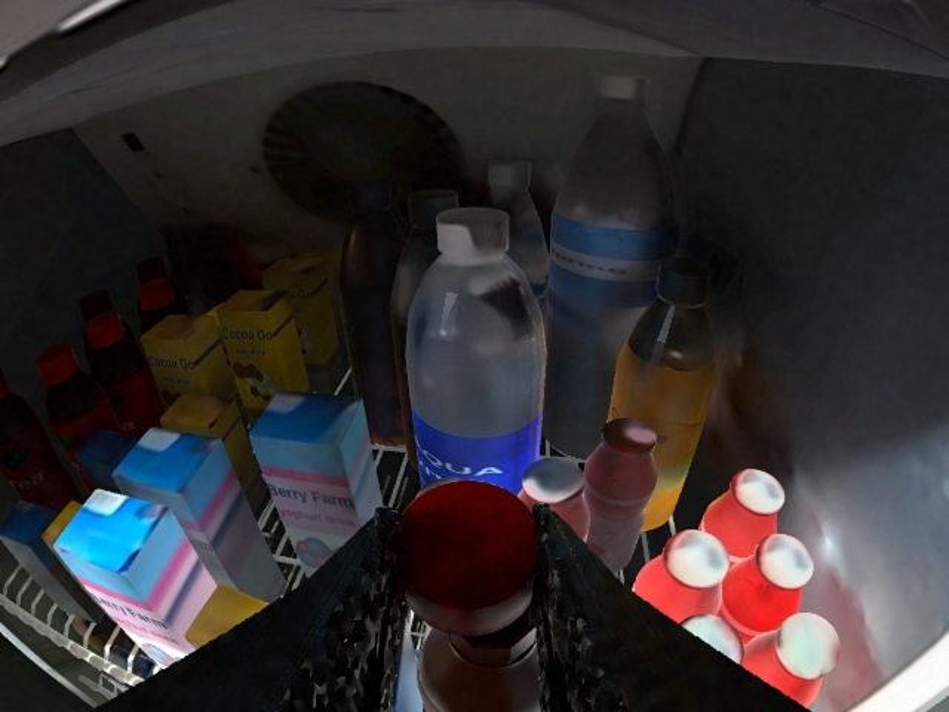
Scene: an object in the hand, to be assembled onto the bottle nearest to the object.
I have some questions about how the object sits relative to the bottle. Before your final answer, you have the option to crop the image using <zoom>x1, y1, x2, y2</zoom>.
<zoom>390, 452, 650, 712</zoom>
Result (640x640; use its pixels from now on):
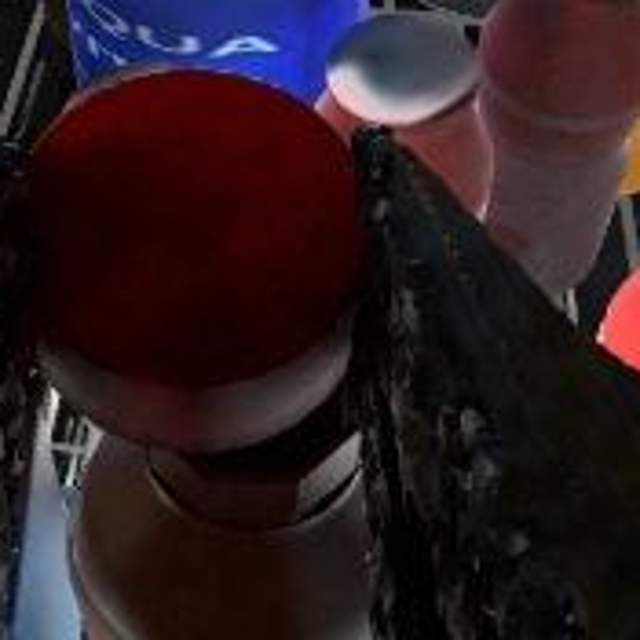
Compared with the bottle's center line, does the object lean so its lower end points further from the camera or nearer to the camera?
Further
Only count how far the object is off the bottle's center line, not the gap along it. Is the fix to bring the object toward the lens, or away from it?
Away from the lens, 5.2 mm.
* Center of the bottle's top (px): (253, 388)
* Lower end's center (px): (193, 289)
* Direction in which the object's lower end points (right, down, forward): [0.01, 0.74, 0.68]
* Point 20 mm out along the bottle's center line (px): (256, 289)
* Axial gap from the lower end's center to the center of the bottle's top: 27.8 mm
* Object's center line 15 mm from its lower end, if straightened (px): (189, 186)
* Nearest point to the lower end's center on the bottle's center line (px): (257, 243)
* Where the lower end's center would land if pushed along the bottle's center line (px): (200, 429)
